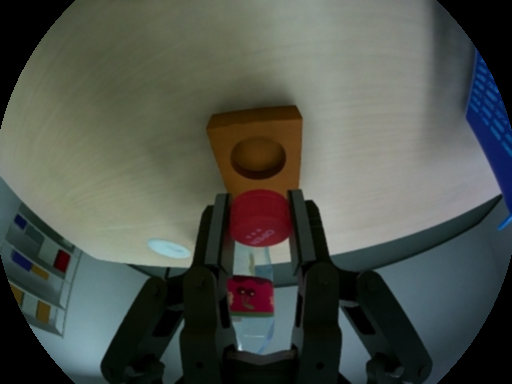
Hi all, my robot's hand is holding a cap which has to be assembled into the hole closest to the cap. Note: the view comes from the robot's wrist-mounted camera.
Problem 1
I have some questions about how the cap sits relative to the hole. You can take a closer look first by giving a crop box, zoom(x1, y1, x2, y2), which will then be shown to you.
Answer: zoom(150, 110, 310, 270)
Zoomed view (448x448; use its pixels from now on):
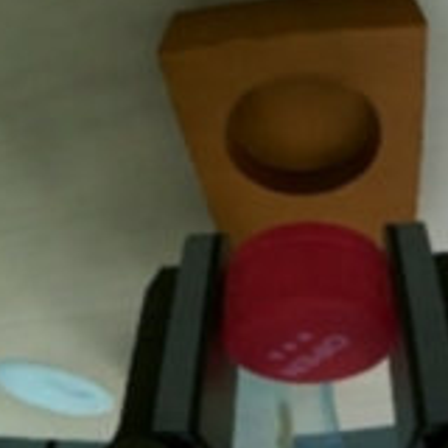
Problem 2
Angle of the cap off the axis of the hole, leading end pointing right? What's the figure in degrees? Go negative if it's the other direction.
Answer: 0.2
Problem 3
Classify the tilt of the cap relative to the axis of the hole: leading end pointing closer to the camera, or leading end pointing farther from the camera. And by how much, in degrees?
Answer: farther, 0.9°
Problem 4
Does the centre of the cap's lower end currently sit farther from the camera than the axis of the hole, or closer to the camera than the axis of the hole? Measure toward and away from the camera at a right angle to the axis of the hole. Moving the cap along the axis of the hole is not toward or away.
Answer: farther
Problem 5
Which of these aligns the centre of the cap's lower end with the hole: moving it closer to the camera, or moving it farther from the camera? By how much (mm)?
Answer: closer, 3 mm
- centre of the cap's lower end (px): (308, 276)
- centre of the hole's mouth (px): (302, 140)
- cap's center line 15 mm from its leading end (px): (309, 350)
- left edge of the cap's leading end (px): (227, 277)
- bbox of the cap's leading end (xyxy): [226, 221, 389, 319]
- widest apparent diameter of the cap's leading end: 163 px
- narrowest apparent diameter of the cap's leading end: 98 px
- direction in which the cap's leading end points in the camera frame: [0.00, -0.74, 0.67]
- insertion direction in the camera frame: [-0.01, -0.75, 0.66]
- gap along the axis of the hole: 35 mm
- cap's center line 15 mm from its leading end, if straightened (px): (309, 351)
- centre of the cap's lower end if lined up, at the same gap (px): (305, 267)
